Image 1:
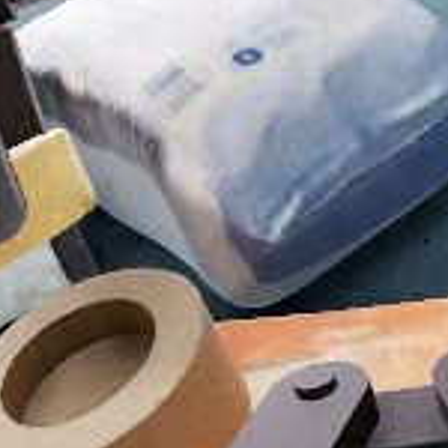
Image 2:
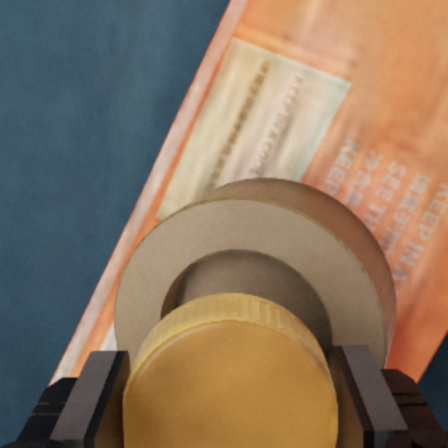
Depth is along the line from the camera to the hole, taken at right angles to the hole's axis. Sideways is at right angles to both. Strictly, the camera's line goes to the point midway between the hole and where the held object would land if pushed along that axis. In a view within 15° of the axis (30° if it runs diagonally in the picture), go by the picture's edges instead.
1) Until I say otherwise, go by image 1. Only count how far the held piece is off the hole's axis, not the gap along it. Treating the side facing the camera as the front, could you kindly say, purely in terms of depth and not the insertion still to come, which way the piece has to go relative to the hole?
Toward the front
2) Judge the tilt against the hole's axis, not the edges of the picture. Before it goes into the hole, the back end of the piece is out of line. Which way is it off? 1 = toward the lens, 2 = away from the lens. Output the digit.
2
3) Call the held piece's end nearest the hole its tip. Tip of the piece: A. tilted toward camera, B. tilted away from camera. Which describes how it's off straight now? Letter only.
A
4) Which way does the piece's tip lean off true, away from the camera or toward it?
Toward
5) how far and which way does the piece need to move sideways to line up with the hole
2 mm left
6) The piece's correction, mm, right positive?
-2 mm
